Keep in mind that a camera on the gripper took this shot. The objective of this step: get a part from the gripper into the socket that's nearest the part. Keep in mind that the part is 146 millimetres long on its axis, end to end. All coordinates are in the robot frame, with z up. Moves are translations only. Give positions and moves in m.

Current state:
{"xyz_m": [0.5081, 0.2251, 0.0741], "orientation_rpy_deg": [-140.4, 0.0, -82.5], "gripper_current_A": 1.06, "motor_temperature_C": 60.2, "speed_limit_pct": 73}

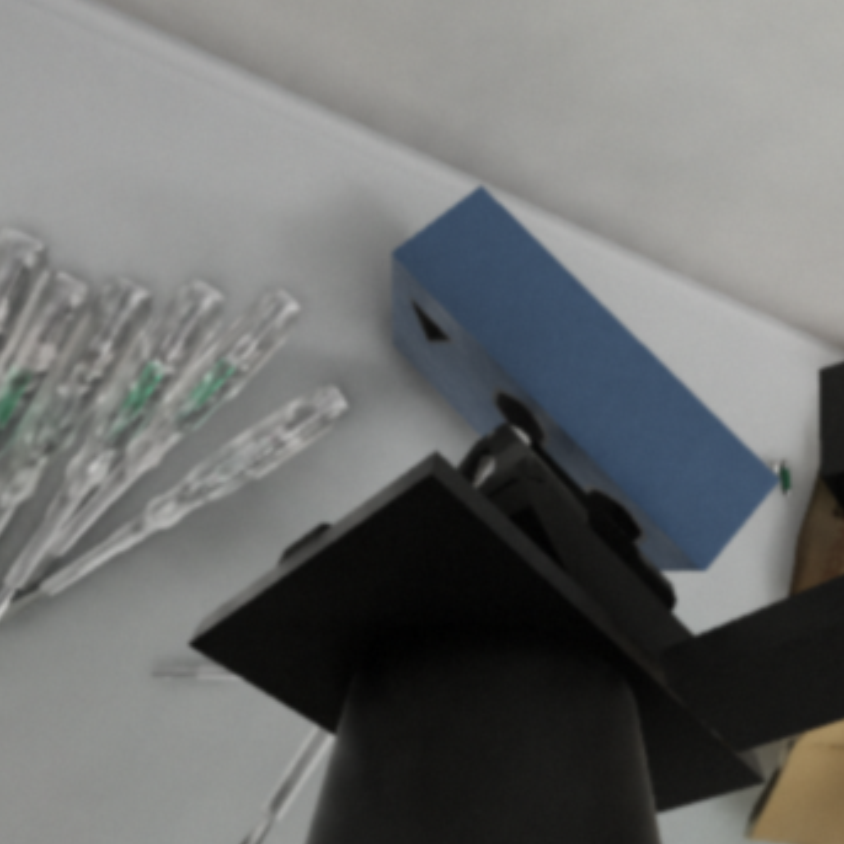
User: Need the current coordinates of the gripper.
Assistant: [0.5081, 0.2251, 0.0741]
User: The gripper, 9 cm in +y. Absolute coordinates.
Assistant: [0.5081, 0.3151, 0.0741]
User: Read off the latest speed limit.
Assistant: 73%
